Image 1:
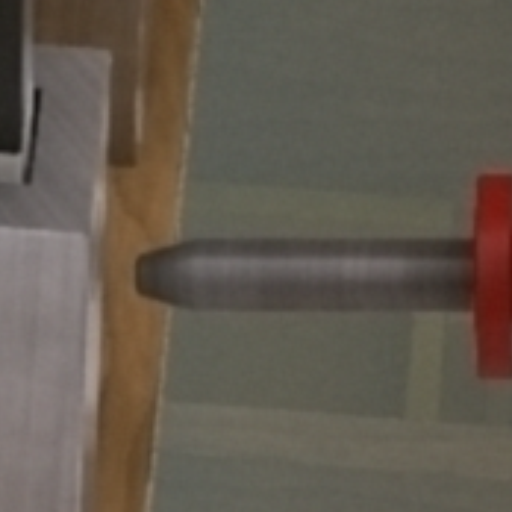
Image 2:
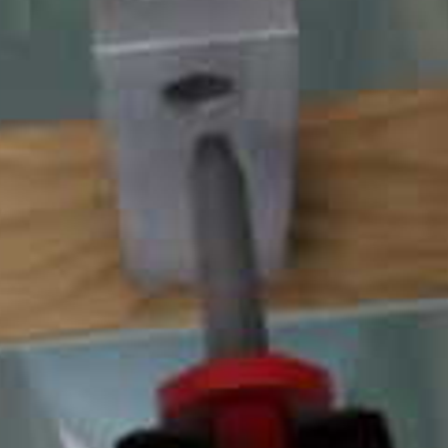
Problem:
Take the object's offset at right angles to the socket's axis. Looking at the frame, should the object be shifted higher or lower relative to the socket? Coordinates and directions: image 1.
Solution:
Higher
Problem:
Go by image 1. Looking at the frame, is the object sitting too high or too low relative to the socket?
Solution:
Too low
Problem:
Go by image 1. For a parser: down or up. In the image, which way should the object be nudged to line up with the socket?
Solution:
up
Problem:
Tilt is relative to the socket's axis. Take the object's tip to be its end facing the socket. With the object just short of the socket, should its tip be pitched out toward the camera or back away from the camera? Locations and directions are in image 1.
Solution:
Out toward the camera
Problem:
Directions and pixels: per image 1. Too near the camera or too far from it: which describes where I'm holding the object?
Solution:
Too far from it.
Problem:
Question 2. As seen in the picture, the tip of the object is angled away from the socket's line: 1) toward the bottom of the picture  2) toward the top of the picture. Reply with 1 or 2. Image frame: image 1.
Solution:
1
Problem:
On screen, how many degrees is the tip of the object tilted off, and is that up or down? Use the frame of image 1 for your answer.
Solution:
4°, down
